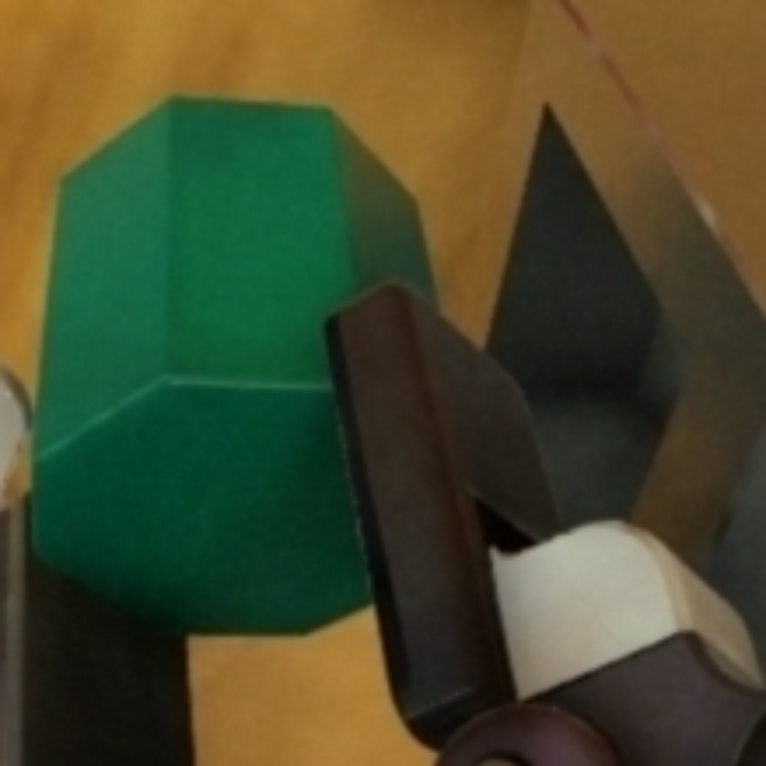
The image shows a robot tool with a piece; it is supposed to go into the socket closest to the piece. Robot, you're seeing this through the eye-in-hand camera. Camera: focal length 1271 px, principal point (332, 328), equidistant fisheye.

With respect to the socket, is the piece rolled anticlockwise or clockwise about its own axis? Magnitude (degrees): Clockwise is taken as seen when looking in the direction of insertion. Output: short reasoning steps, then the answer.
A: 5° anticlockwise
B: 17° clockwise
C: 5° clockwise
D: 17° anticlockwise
Across its leading end, its midline runs from (402, 250) to (455, 532)
Matched to the socket, that would run from (399, 263) to (460, 519)
So it's rolled about 5° clockwise
=> C
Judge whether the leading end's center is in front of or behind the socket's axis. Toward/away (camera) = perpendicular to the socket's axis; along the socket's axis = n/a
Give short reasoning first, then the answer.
Leading end at (427, 377), socket at (558, 382)
Gap along the axis ≈ 13.1 mm
Pushed straight in, it lands at (551, 375)
Its miss has a component of 7.2 px away from the viewer
Scale that way ≈ 3.54 px/mm
Offset = 7.2 / 3.54 = 2.0 mm
=> behind
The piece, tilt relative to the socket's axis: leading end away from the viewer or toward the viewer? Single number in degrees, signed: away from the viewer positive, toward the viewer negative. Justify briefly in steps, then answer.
If it were straight, the piece would be seen about 75° from end-on
It's seen about 76° from end-on
Its rear end leans 76 - 75 = 1° away from the viewer, so its leading end points toward the viewer
=> -1
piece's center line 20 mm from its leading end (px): (224, 368)
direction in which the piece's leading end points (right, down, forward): [0.98, 0.05, 0.17]
